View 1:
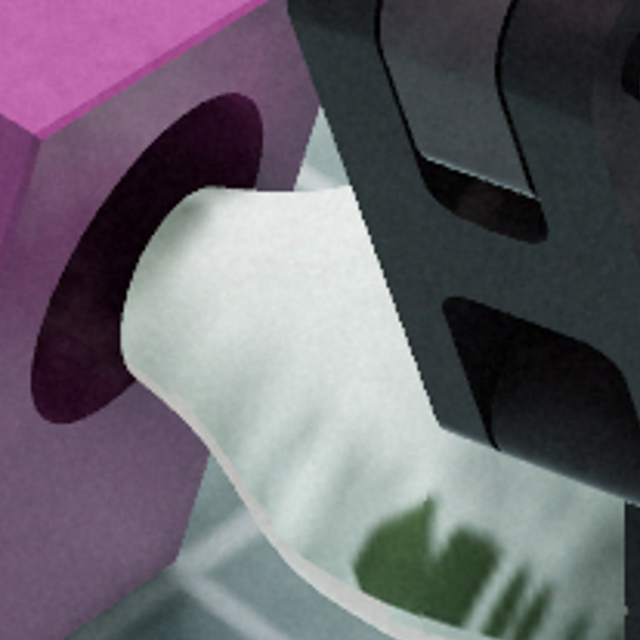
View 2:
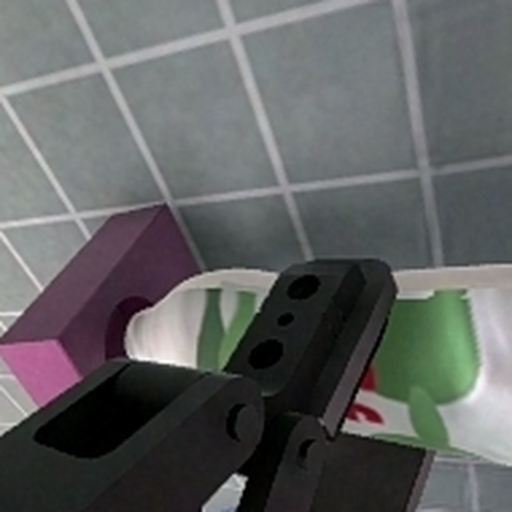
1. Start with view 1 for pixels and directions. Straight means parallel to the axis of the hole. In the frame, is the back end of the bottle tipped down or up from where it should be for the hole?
up
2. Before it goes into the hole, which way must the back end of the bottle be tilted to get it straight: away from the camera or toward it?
The back end must be tilted 6° away from the camera.
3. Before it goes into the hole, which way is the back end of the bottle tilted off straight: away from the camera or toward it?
The back end is tilted 6° toward the camera.
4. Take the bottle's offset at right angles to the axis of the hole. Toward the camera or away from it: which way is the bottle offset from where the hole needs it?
Away
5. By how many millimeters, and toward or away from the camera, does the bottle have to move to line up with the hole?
2.9 mm toward the camera.
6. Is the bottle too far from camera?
Yes
